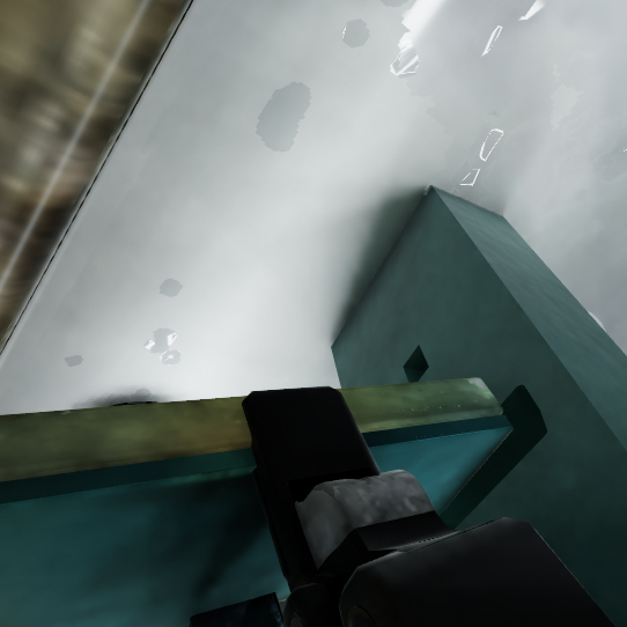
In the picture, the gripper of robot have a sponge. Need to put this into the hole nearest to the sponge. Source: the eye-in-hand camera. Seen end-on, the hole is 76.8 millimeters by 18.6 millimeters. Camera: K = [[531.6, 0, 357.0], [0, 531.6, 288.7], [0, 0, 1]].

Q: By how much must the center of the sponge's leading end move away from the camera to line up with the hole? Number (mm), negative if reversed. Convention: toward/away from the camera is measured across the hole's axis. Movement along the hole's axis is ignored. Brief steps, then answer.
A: Leading end at (436, 479), hole at (463, 482)
Gap along the axis ≈ 16.3 mm
Pushed straight in, it lands at (478, 485)
Its miss has a component of 14.8 px nearer to the camera
Scale that way ≈ 2.11 px/mm
Offset = 14.8 / 2.11 = 7.0 mm
Final answer: 7.0
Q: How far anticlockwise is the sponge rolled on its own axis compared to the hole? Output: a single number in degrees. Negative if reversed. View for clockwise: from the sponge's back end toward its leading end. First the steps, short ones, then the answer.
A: Across its leading end, its midline runs from (423, 455) to (450, 504)
Matched to the hole, that would run from (423, 456) to (451, 503)
So it's rolled about 2° clockwise
Final answer: -2
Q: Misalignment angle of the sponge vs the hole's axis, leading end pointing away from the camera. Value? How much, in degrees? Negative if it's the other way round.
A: 3
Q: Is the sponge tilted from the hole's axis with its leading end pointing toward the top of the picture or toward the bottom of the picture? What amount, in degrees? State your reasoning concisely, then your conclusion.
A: Leading end at (436, 479)
50 mm back along its center line: (284, 511)
If it were straight, that would be at (283, 457)
The difference has a component of 52.9 px toward the bottom of the picture
At about 4.19 px/mm, that's 52.9 / 4.19 = 12.6 mm
Its back end leans asin(12.6 / 50) = 15° that way, so its leading end points toward the top of the picture
Final answer: Up, 15°
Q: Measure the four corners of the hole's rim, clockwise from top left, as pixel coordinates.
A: (521, 380), (551, 428), (412, 573), (397, 522)
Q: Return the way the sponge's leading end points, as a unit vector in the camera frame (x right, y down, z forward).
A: [0.84, 0.03, 0.54]
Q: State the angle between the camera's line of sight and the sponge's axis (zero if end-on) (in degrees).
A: 51°
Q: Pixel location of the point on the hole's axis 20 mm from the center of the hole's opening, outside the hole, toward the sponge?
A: (413, 475)
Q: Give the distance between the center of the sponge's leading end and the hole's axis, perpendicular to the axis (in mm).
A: 7.0 mm
